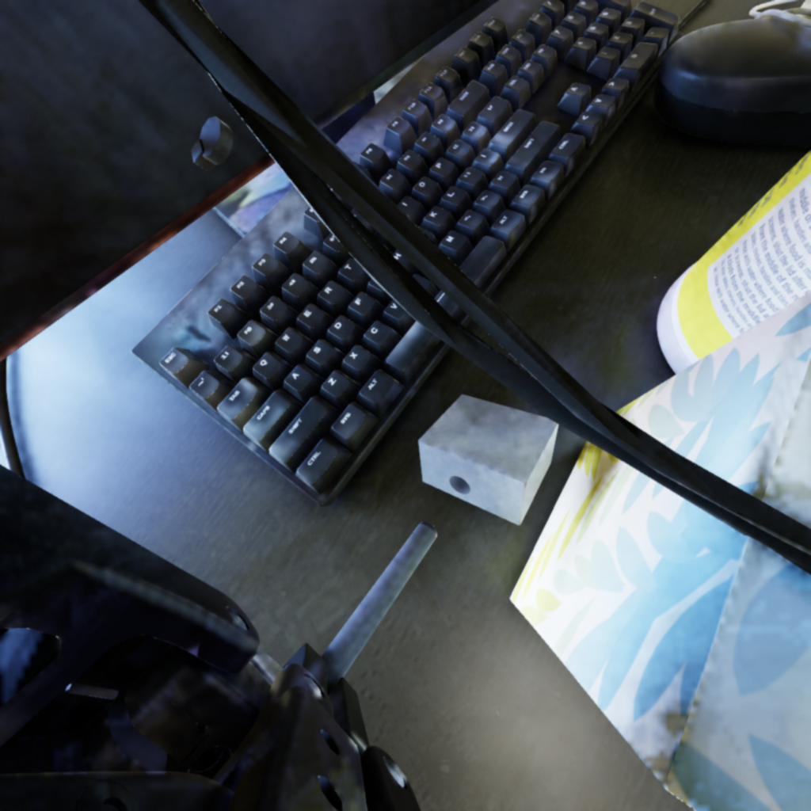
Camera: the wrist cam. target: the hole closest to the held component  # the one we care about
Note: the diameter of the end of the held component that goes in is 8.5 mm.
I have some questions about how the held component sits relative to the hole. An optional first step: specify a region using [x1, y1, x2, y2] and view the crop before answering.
[380, 460, 510, 590]
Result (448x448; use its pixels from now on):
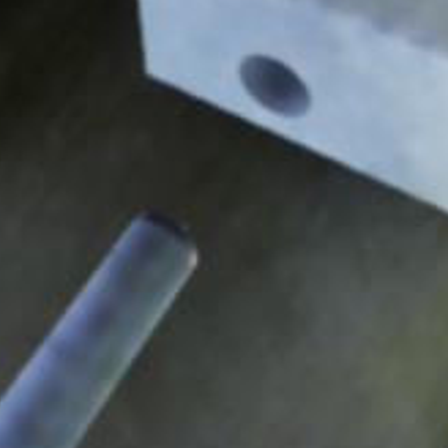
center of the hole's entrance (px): (274, 86)
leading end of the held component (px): (176, 225)
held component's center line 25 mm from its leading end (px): (54, 399)
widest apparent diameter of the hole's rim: 83 px
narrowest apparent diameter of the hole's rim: 46 px
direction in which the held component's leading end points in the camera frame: [0.55, -0.48, 0.68]
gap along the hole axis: 21 mm
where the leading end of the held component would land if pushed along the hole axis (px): (261, 105)
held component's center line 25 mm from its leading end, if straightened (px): (48, 403)
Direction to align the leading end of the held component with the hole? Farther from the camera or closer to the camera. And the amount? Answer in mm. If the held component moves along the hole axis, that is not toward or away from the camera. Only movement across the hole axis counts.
closer, 5 mm
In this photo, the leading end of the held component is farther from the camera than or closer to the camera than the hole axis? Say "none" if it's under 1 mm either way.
farther
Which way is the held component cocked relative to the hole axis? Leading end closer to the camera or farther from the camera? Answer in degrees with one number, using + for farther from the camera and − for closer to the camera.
4.0
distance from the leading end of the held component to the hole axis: 5 mm
